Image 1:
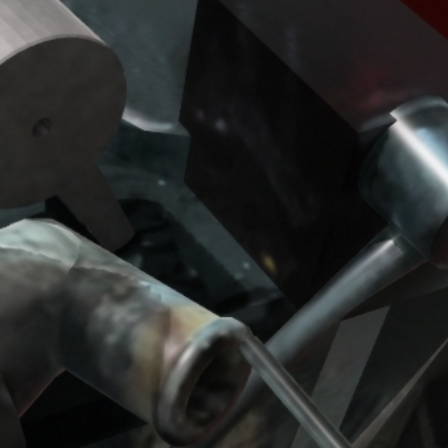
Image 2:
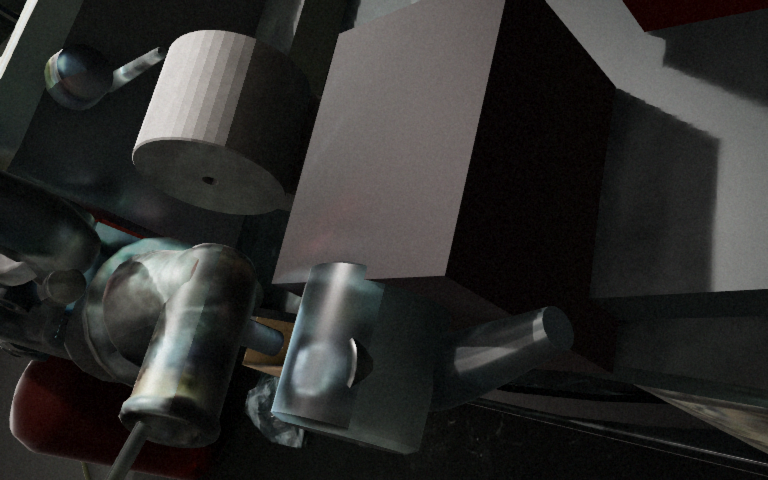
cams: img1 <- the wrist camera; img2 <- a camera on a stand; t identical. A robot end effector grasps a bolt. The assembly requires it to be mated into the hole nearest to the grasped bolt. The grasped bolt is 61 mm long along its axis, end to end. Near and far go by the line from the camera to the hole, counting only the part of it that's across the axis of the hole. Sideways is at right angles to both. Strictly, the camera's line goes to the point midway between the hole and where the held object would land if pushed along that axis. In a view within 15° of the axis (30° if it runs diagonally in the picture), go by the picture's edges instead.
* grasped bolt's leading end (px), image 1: [247, 343]
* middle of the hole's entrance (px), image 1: [42, 127]
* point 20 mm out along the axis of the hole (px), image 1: [92, 180]
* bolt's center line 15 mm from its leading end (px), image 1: [290, 393]
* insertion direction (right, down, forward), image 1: [-0.62, -0.63, 0.47]
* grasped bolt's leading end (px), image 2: [145, 423]
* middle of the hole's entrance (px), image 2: [210, 180]
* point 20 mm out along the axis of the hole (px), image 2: [192, 241]
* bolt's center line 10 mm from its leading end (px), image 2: [124, 460]
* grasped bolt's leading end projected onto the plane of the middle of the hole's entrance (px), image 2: [216, 182]
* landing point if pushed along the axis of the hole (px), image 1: [46, 131]
